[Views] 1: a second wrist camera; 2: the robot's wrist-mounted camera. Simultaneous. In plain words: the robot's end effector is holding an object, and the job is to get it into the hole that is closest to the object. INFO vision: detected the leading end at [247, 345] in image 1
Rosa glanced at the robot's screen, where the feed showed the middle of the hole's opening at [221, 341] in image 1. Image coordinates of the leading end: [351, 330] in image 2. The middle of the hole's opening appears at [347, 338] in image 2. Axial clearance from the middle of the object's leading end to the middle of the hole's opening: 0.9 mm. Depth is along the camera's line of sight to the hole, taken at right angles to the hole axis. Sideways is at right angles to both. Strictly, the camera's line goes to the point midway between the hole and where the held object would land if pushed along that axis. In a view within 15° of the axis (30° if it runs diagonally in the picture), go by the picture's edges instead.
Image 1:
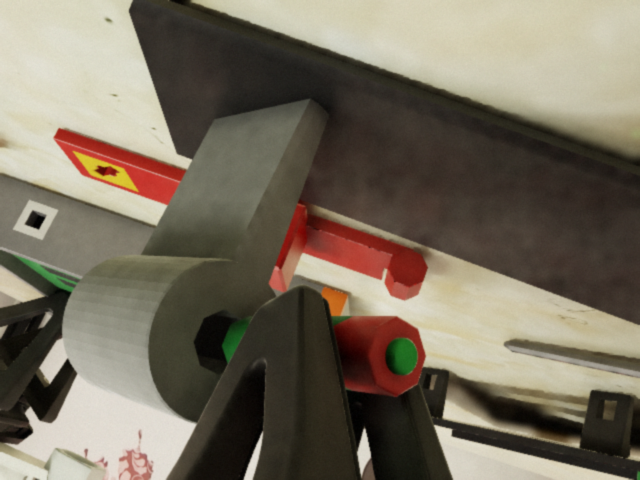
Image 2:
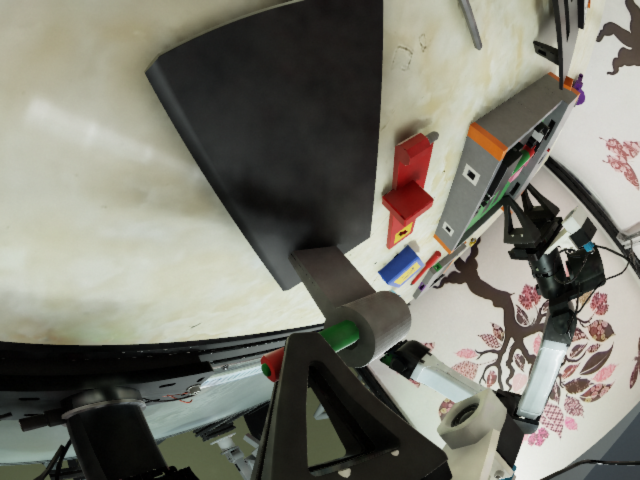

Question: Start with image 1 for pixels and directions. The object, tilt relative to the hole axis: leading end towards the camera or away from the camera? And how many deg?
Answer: 8° away
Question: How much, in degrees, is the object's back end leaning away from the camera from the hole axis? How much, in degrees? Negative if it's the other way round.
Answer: -8
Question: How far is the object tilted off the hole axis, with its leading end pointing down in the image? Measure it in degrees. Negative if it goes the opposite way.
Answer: +3
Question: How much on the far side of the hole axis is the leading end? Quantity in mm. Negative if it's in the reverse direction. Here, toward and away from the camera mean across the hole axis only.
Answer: +6.3
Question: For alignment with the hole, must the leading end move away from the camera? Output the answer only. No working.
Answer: No
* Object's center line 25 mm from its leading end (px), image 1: [311, 350]
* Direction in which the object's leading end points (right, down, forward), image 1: [-0.57, 0.09, 0.81]
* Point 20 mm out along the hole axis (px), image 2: [322, 351]
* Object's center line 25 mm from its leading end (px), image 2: [313, 348]
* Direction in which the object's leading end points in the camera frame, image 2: [0.76, -0.14, 0.63]
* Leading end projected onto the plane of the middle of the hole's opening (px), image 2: [352, 330]
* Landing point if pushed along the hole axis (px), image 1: [244, 345]
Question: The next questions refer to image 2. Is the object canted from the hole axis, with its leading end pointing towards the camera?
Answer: Yes
